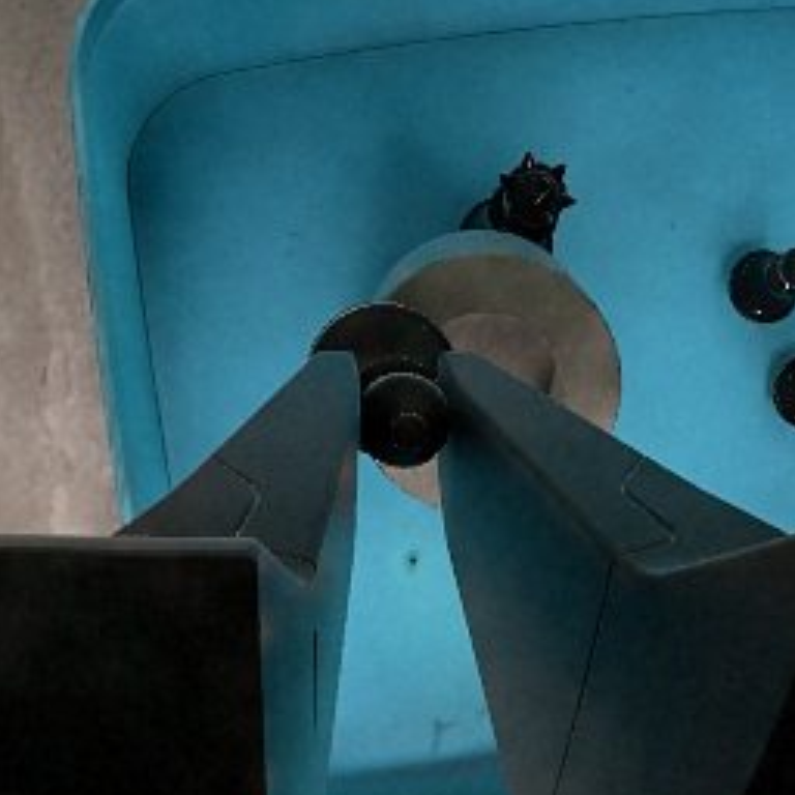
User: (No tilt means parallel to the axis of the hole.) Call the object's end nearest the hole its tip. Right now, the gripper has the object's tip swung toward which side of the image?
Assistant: Left
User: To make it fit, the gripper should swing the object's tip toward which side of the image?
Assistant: Right
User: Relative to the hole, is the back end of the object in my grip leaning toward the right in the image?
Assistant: Yes
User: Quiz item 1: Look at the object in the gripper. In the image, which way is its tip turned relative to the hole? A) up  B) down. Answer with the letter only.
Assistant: B
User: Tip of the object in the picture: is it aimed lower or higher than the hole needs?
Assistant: lower
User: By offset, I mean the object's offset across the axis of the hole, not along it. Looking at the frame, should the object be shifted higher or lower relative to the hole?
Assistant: Lower
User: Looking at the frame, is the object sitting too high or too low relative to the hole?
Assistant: Too high
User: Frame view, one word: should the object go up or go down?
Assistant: down
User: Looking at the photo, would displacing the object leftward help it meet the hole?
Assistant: No
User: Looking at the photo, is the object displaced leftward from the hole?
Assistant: Yes
